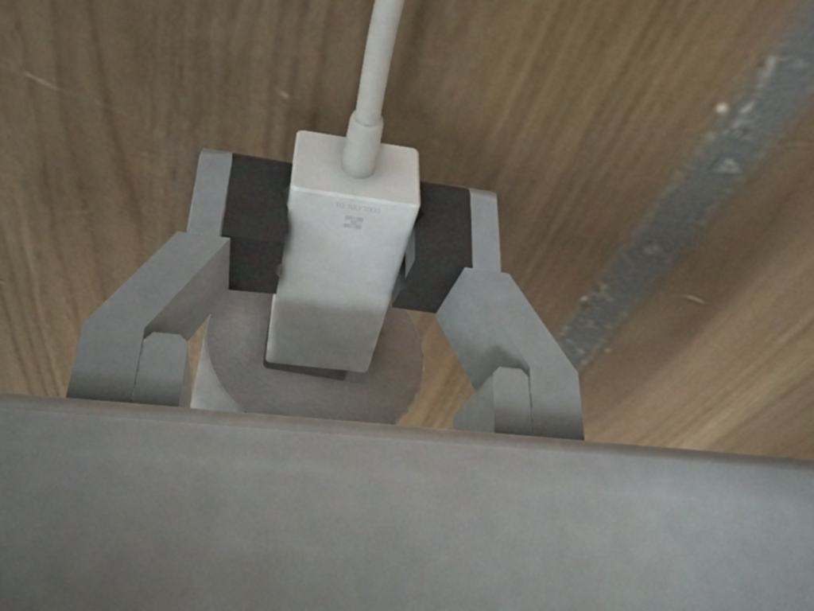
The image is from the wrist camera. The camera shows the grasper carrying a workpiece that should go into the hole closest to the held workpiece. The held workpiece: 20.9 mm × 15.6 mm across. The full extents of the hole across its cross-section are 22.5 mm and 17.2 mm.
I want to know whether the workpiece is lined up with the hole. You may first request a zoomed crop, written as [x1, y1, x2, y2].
[100, 0, 550, 450]
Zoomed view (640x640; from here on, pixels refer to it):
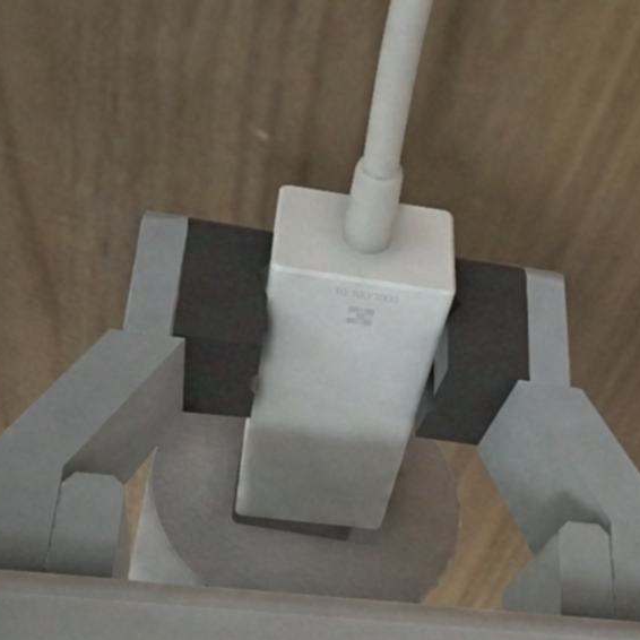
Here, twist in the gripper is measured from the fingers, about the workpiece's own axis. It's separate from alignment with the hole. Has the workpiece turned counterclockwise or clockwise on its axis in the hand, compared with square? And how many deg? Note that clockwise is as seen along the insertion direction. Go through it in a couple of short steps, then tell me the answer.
Across its leading end, its midline runs from (239,472) to (380,487)
Square in the fingers, that would run from (239,473) to (380,486)
So it's rolled about 1° clockwise
Final answer: 1° clockwise
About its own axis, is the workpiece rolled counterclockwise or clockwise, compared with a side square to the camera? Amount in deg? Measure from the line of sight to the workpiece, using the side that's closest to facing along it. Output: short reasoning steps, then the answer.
Across its leading end, its midline runs from (239,472) to (380,487)
Square to the camera, that would run from (240,465) to (380,493)
So it's rolled about 7° counterclockwise
Final answer: 7° counterclockwise
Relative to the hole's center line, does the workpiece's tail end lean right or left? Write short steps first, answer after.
Leading end at (311,479)
50 mm back along its center line: (364,227)
If it were straight, that would be at (409,231)
The difference has a component of 43.2 px left
At about 9.01 px/mm, that's 43.2 / 9.01 = 4.8 mm
Its tail end leans asin(4.8 / 50) = 6° that way, so its leading end points right
Final answer: left
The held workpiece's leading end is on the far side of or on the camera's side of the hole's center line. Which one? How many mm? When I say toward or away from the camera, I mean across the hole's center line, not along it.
0.6 mm to the camera's side
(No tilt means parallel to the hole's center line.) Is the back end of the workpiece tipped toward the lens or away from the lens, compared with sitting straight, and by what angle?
Toward the lens, 2°
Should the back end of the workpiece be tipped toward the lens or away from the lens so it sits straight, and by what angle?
Away from the lens, 2°
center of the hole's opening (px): (312,486)
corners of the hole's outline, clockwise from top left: (243,427), (385,454), (383,547), (230,522)
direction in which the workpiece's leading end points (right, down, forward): [-0.21, 0.59, 0.78]
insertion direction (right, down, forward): [-0.31, 0.59, 0.74]
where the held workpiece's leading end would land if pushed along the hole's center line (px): (307,488)
